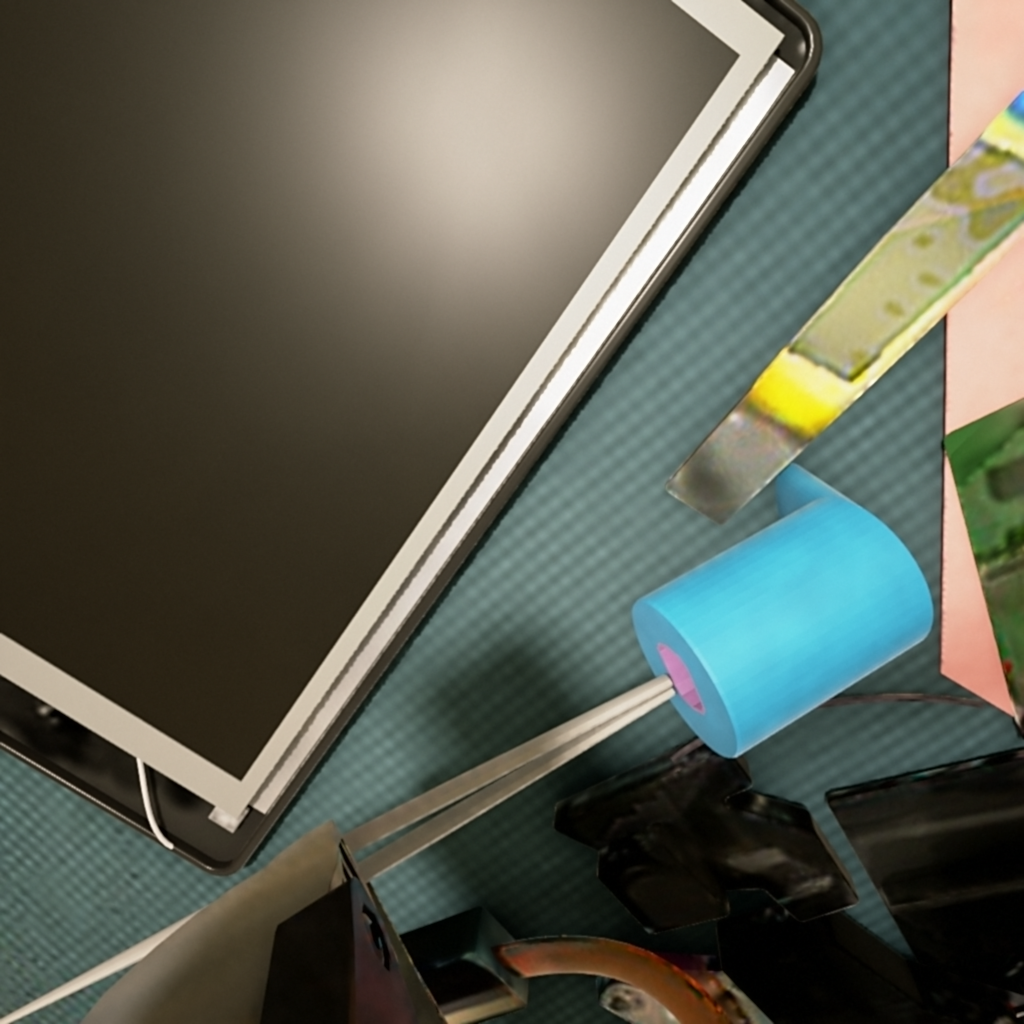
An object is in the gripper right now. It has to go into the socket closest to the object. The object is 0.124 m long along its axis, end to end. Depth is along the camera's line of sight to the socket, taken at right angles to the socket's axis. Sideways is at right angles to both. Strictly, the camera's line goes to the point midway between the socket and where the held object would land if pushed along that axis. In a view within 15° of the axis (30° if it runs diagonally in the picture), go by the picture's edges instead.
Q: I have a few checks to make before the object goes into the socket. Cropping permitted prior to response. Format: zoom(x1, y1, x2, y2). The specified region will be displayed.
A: zoom(520, 580, 730, 790)
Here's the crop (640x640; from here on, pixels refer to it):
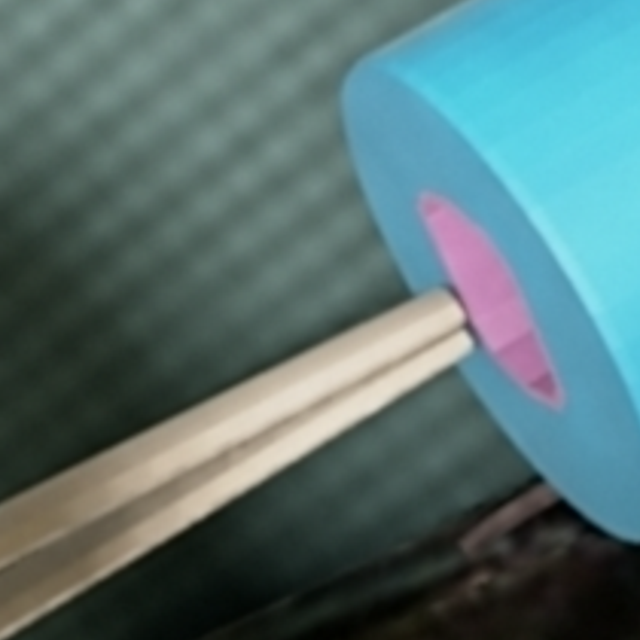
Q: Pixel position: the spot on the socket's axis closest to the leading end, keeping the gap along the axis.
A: [476, 306]
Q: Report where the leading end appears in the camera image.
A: [456, 317]
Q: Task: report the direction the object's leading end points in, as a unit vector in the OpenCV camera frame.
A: [0.89, -0.43, 0.18]
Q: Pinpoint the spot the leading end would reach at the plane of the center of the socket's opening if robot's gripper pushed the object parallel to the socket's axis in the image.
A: [469, 310]
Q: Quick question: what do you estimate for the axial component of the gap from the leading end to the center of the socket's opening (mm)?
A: 0.8 mm
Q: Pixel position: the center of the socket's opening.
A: [489, 298]
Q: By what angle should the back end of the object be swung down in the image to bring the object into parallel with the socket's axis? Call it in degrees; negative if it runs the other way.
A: 1
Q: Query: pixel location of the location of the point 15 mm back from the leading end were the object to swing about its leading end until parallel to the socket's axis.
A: [224, 455]
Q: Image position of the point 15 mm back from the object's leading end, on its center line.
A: [221, 449]
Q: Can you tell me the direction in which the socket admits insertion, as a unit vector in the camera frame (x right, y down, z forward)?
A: [0.87, -0.45, 0.18]
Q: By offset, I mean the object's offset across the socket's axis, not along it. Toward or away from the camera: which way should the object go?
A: Toward the camera
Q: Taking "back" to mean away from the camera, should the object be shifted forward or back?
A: forward
